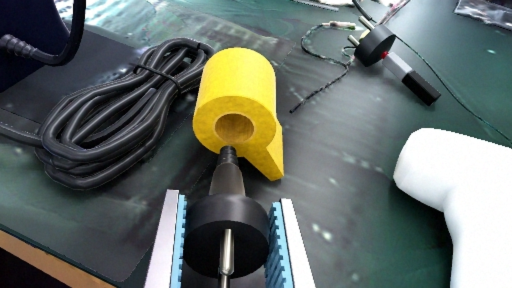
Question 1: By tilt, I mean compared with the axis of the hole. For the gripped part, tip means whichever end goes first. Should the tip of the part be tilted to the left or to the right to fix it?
The tip should be tilted to the right.
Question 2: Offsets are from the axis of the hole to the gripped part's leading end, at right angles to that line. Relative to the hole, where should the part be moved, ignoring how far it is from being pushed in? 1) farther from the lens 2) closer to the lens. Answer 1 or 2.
2
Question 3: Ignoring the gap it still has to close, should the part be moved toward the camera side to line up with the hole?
Yes
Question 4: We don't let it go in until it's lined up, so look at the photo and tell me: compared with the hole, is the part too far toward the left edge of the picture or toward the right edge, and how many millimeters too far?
Toward the left edge, 2 mm
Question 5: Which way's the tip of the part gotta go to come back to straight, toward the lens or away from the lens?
Toward
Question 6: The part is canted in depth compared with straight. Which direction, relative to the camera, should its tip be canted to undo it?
Toward the camera
